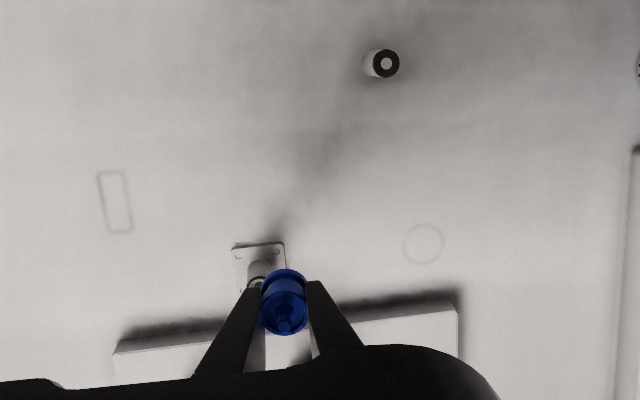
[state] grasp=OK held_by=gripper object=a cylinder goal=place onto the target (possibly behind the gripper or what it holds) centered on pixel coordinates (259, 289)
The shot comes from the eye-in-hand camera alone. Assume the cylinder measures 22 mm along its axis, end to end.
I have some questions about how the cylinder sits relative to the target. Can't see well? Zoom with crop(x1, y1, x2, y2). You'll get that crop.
crop(200, 230, 330, 360)
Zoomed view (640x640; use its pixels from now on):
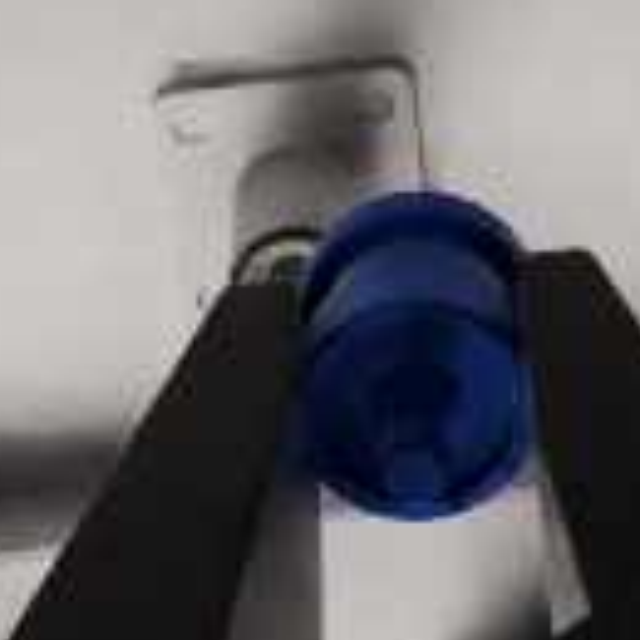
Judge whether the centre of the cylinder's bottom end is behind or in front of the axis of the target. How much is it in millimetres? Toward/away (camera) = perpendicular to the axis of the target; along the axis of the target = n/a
1.9 mm in front
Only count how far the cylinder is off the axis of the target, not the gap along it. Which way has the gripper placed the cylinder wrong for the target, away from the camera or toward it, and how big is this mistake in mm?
Toward the camera, 1.9 mm.
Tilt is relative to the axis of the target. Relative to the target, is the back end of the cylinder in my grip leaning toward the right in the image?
No
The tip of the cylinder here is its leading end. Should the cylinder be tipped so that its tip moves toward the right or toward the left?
Its tip should move toward the left.
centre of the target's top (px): (294, 293)
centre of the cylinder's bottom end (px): (419, 300)
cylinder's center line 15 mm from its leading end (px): (416, 415)
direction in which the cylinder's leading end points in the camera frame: [-0.05, -0.25, 0.97]
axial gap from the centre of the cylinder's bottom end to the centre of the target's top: 6.5 mm
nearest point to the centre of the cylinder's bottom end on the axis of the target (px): (294, 338)
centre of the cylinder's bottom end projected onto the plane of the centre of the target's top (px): (415, 256)
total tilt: 3.3°
